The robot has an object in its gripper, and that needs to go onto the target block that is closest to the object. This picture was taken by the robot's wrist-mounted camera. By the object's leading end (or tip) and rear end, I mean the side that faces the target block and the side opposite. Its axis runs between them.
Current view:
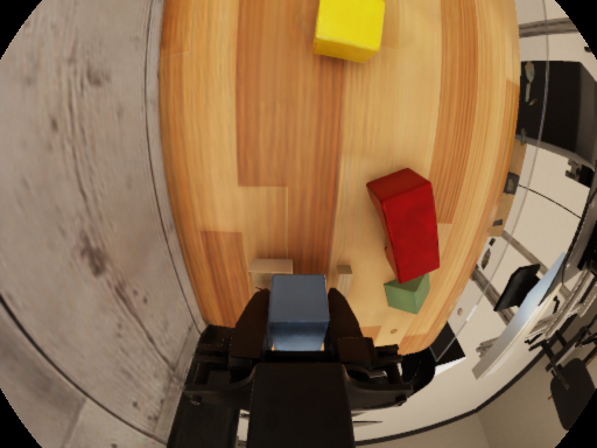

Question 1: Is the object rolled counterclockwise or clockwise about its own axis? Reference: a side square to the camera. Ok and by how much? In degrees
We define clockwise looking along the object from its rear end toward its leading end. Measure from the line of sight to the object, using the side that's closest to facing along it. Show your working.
Across its leading end, its midline runs from (274, 300) to (321, 300)
Square to the camera, that would run from (274, 300) to (321, 300)
So it's rolled about 0°
Answer: 0°
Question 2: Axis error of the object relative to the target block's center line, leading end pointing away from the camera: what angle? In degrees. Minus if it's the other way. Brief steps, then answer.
If it were straight, the object would be seen about 46° from end-on
It's seen about 60° from end-on
Its rear end leans 60 - 46 = 14° away from the camera, so its leading end points towards the camera
Answer: -14
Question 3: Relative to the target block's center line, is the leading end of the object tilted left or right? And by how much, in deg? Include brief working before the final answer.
Leading end at (297, 300)
20 mm back along its center line: (297, 328)
If it were straight, that would be at (297, 324)
The difference has a component of 0.8 px right
At about 1.71 px/mm, that's 0.8 / 1.71 = 0.5 mm
Its rear end leans asin(0.5 / 20) = 1° that way, so its leading end points left
Answer: left, 1°
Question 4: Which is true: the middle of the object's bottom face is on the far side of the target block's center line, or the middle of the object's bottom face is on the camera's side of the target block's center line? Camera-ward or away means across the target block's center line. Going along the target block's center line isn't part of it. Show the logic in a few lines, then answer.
Leading end at (297, 300), target block at (272, 304)
Gap along the axis ≈ 10.9 mm
Pushed straight on, it lands at (297, 289)
Its miss has a component of 17.2 px towards the camera
Scale that way ≈ 1.0 px/mm
Offset = 17.2 / 1.0 = 17.2 mm
Answer: camera's side
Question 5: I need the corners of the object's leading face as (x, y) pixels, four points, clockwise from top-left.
(270, 272), (325, 272), (317, 319), (277, 319)
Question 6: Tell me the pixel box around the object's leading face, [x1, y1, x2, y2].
[270, 272, 325, 319]
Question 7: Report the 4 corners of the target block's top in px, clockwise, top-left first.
(247, 271), (292, 272), (293, 329), (257, 328)
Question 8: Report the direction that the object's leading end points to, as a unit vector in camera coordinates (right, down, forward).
[0.00, -0.66, 0.75]
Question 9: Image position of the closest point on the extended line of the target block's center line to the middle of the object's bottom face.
(271, 315)
